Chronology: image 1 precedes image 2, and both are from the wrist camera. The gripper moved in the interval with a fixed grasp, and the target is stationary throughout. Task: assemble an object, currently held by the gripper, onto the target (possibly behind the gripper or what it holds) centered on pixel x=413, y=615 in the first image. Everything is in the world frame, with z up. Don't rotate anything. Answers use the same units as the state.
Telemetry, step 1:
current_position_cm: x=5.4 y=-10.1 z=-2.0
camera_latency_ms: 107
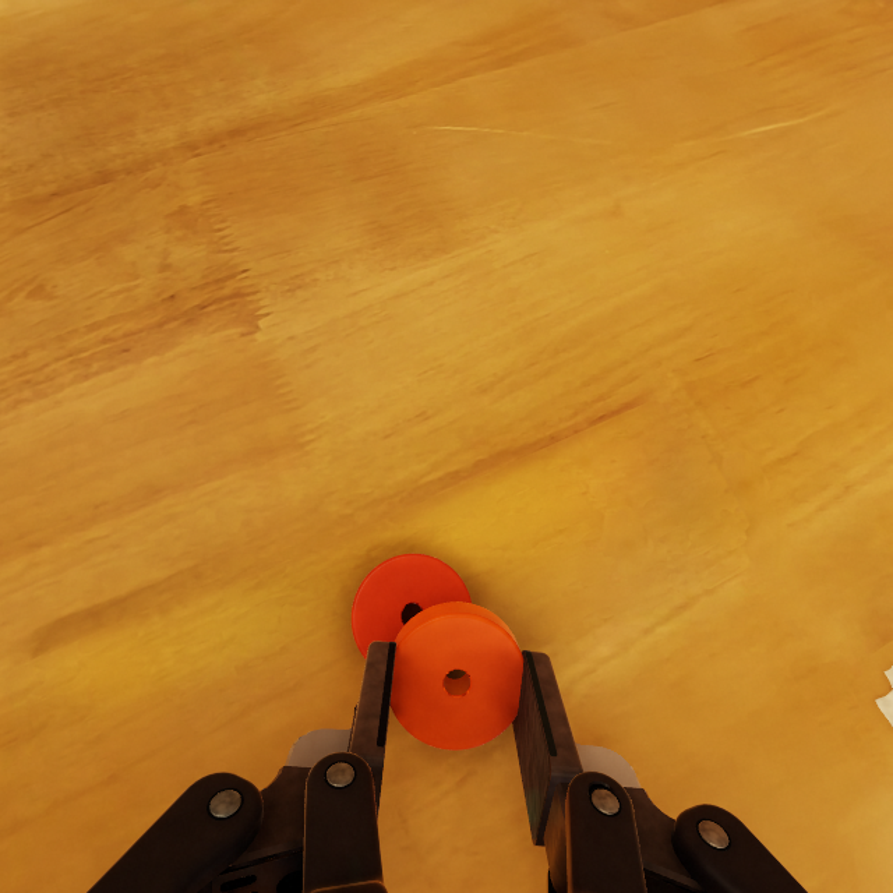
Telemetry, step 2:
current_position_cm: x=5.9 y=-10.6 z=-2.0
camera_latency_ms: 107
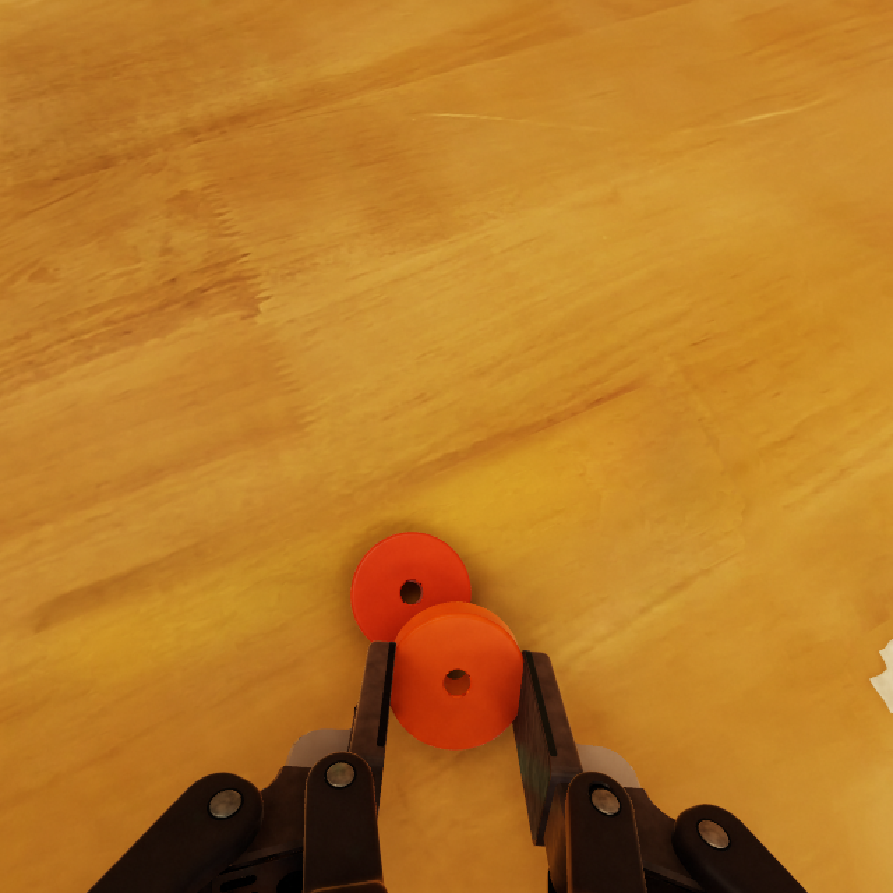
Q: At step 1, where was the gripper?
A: x=5.4 y=-10.1 z=-2.0
